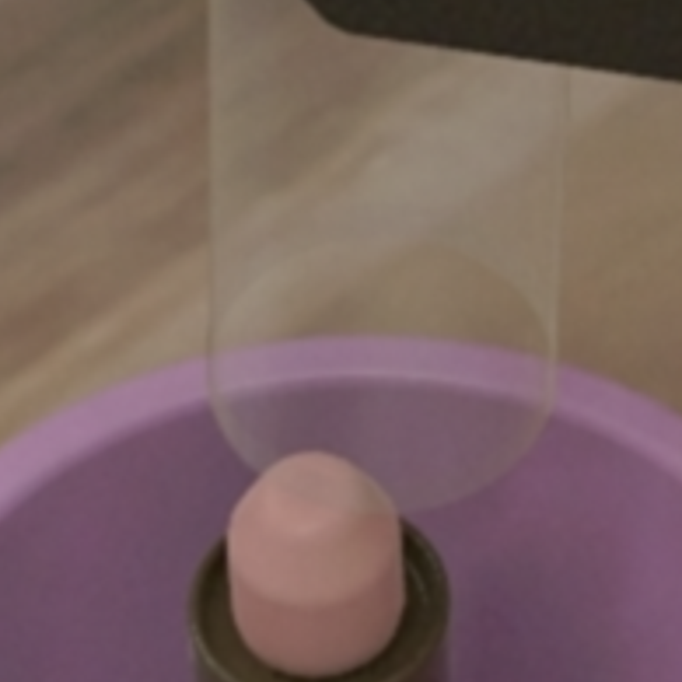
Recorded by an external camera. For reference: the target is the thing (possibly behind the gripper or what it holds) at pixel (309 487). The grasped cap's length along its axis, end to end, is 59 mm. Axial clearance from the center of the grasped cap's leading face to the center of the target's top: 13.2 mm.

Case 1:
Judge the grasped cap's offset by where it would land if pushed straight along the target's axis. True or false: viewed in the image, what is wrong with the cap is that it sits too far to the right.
True

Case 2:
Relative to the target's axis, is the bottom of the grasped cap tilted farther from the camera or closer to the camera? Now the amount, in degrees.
farther, 1°

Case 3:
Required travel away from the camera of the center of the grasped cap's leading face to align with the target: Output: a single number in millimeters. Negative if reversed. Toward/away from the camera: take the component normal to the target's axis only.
+4

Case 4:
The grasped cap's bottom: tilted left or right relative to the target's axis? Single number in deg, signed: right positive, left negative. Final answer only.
-3
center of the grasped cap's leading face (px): (382, 373)
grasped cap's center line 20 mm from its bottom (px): (388, 119)
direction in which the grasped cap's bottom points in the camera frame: [-0.05, 0.64, 0.77]
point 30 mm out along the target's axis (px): (282, 109)
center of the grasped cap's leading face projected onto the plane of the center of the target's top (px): (391, 533)
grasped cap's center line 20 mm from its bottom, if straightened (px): (367, 113)
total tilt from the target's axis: 3°
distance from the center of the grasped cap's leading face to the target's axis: 6 mm
